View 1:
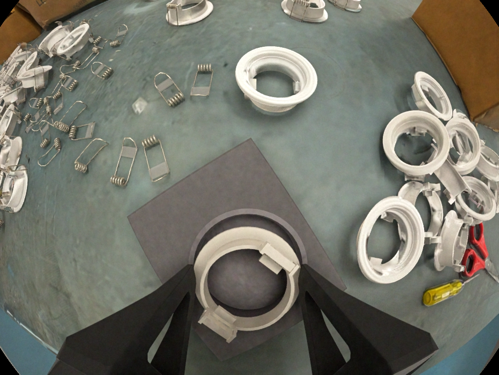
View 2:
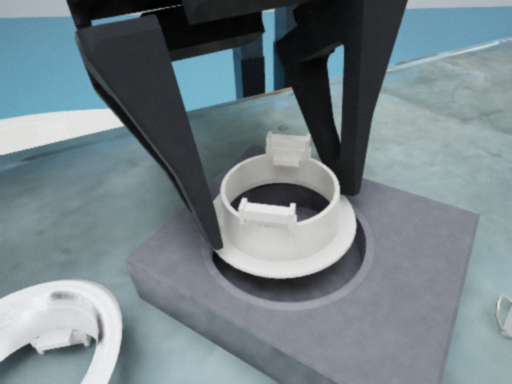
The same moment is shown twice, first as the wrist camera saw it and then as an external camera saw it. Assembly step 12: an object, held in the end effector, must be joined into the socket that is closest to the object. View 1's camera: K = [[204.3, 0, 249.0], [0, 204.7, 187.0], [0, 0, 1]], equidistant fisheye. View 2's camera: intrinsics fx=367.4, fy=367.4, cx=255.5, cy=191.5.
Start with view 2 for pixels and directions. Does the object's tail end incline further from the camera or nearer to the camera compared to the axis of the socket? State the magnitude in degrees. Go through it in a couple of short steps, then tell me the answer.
Leading end at (279, 219)
20 mm back along its center line: (279, 181)
If it were straight, that would be at (280, 182)
The difference has a component of 0.5 px further from the camera
At about 1.64 px/mm, that's 0.5 / 1.64 = 0.3 mm
Its tail end leans asin(0.3 / 20) = 1° that way, so its leading end points nearer to the camera
Answer: 1° further
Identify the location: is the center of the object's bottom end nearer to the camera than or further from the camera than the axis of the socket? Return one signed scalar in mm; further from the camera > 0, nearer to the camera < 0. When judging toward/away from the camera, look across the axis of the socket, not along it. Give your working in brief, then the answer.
View 2: leading end at (279, 219), socket at (286, 234)
View 1: leading end at (247, 280), socket at (247, 268)
Let g be the gap along the axis, d the offset away from view 2's camera, and s the offset to the right in view 2
s ≈ -2.7 mm
In view 2 it looks 6.2 mm out along the axis: 0.68 g + 0.73 d + 0.01 s = 6.2
In view 1 it looks 6.7 mm out along the axis: 0.22 g + 0.84 d - 0.49 s = 6.7
Solving: g = 3.2 mm, d = 5.6 mm
Answer: +5.6
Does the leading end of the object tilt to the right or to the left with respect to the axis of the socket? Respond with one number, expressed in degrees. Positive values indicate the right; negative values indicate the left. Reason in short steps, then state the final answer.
Leading end at (279, 219)
20 mm back along its center line: (279, 181)
If it were straight, that would be at (280, 182)
The difference has a component of 0.8 px to the left
At about 2.61 px/mm, that's 0.8 / 2.61 = 0.3 mm
Its tail end leans asin(0.3 / 20) = 1° that way, so its leading end points to the right
Answer: +1
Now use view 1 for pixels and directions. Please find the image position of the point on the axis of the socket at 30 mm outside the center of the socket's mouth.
(248, 283)
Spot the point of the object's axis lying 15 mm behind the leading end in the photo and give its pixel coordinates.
(247, 289)
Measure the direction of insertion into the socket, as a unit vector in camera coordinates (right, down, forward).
[-0.01, 0.18, 0.98]
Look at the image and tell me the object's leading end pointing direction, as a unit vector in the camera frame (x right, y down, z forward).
[-0.01, 0.15, 0.99]
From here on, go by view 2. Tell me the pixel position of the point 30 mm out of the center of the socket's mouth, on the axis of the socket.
(287, 176)
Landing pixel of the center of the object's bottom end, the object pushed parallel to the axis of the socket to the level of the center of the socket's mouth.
(279, 224)
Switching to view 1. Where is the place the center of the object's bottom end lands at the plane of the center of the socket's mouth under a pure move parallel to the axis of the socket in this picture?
(247, 279)
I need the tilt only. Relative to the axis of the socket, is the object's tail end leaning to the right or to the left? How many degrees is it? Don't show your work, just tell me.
0°
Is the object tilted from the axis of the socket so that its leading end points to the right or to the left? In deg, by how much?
0°
